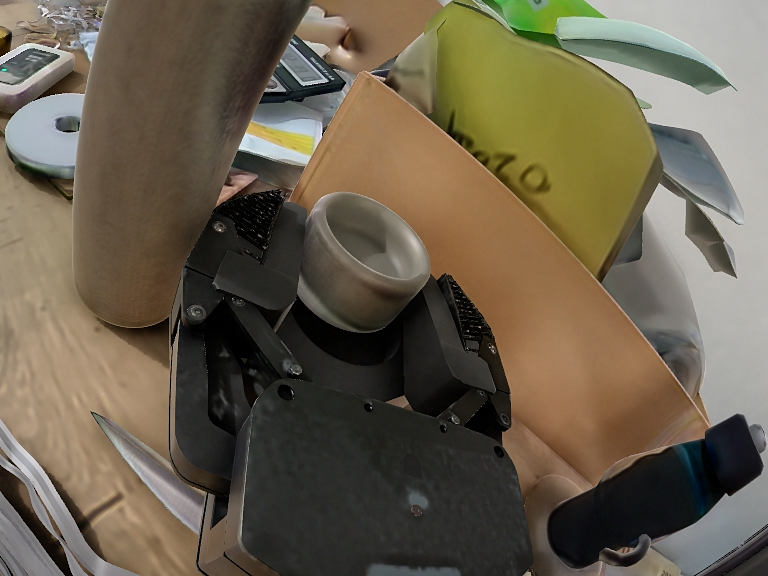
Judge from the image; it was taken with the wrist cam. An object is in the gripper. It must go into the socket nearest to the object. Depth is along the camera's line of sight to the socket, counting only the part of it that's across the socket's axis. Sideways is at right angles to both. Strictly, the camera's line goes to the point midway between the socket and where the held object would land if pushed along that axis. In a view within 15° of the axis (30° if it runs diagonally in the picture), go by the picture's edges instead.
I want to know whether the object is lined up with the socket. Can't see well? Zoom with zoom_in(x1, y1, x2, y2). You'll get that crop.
zoom_in(210, 200, 450, 440)
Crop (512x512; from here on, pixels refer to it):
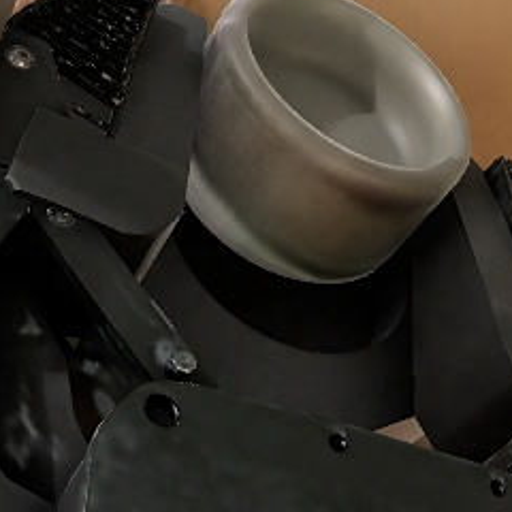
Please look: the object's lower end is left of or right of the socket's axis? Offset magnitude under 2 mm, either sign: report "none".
Left
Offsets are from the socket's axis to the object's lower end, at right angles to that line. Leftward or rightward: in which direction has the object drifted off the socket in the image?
Leftward
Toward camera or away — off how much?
10.5 mm away from the camera.
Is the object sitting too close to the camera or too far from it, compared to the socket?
Too far
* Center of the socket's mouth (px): (293, 232)
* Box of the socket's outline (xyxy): [165, 128, 407, 353]
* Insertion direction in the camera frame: [-0.53, 0.62, 0.58]
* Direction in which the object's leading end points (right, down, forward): [-0.52, 0.63, 0.57]
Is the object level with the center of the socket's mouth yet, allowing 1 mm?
Yes
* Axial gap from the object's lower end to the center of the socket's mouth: 0.8 mm
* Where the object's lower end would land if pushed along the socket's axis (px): (278, 184)
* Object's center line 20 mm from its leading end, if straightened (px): (321, 125)
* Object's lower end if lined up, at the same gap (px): (295, 230)
